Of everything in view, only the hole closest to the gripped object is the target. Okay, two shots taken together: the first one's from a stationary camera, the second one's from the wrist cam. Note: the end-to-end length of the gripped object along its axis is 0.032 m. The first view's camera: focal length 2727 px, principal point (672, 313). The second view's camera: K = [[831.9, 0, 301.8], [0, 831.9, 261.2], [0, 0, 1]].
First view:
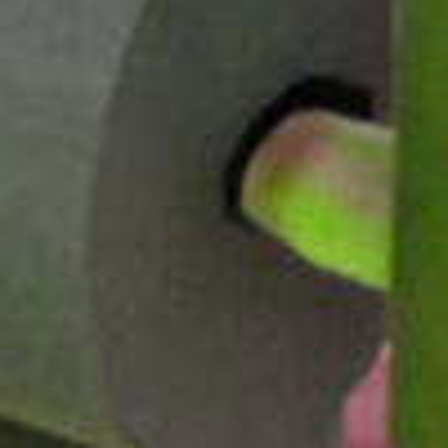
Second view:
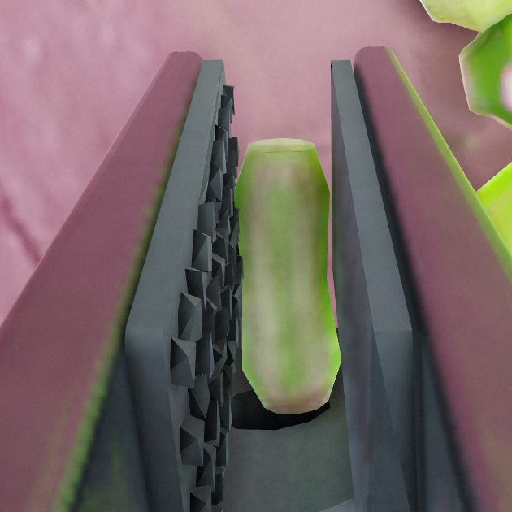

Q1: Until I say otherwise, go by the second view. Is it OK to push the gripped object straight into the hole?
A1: No. Tilt the gripped object's back end 6.1 degrees towards the camera, pivoting on its leading end. Shift the gripped object 3 mm left. Then slide it straight in.
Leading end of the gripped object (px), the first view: (286, 166)
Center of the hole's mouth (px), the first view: (300, 151)
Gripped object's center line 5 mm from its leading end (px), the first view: (367, 199)
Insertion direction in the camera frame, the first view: [-0.89, -0.26, 0.38]
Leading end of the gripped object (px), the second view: (295, 399)
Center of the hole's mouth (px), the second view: (273, 407)
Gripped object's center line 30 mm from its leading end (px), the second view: (269, 161)
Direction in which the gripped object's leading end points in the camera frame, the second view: [0.09, 0.91, 0.42]
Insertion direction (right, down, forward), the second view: [0.09, 0.85, 0.51]
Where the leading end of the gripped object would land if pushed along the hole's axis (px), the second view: (296, 406)
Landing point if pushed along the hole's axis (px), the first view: (268, 160)
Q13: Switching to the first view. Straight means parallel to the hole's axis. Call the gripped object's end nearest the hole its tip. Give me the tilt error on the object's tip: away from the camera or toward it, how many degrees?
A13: Toward the camera, 2.4°
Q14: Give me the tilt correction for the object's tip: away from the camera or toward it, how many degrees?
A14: Away from the camera, 2.4°
